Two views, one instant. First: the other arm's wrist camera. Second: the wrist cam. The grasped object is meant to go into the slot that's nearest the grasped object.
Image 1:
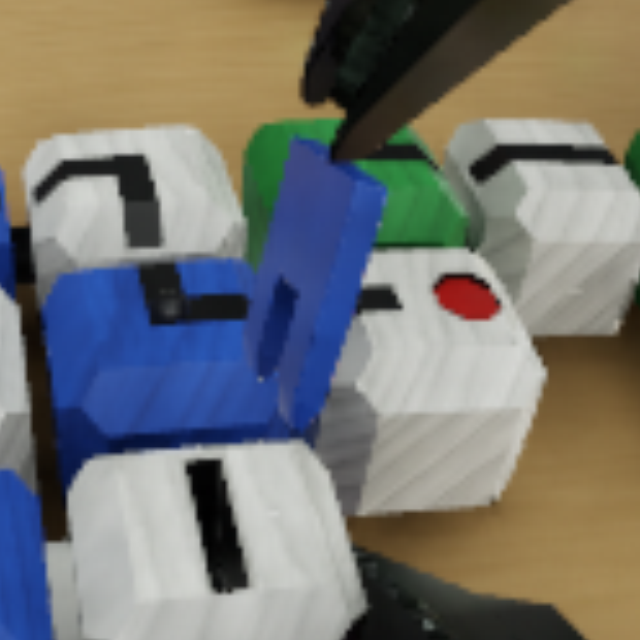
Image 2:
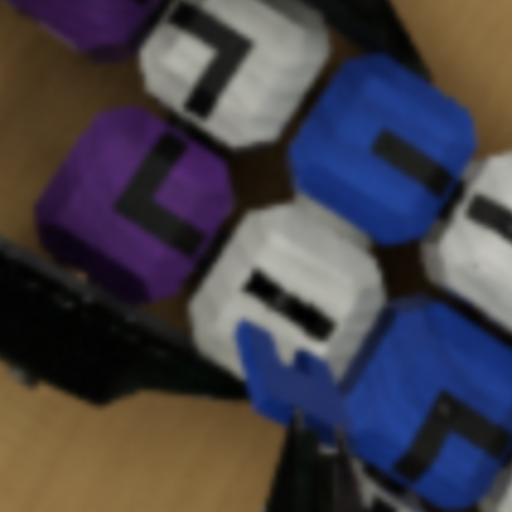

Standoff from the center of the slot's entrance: 17.0 mm
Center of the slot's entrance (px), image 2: (289, 306)
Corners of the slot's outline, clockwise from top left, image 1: (184, 458), (221, 455), (251, 584), (211, 588)
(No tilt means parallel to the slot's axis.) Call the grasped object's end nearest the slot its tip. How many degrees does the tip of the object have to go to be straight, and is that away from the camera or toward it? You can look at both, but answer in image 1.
23°, away from the camera
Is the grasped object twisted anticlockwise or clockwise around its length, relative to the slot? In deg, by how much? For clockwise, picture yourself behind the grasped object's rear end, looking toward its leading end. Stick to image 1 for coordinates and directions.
Anticlockwise, 1 deg
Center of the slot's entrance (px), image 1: (216, 519)
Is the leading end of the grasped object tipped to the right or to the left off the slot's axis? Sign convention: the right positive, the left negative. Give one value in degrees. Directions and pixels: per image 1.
-9
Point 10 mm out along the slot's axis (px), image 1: (222, 451)
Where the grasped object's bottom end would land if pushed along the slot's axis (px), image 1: (257, 516)
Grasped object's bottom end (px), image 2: (278, 339)
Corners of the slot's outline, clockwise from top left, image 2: (254, 269), (336, 323), (324, 343), (241, 289)
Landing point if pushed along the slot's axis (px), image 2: (275, 327)
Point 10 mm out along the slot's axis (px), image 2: (292, 311)
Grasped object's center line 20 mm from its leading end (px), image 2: (304, 416)
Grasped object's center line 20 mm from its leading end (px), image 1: (331, 185)
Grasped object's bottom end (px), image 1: (273, 397)
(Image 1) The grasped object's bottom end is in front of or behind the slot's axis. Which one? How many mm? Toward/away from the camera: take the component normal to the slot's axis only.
Behind, 1.0 mm
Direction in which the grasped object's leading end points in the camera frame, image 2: [-0.25, -0.23, 0.94]
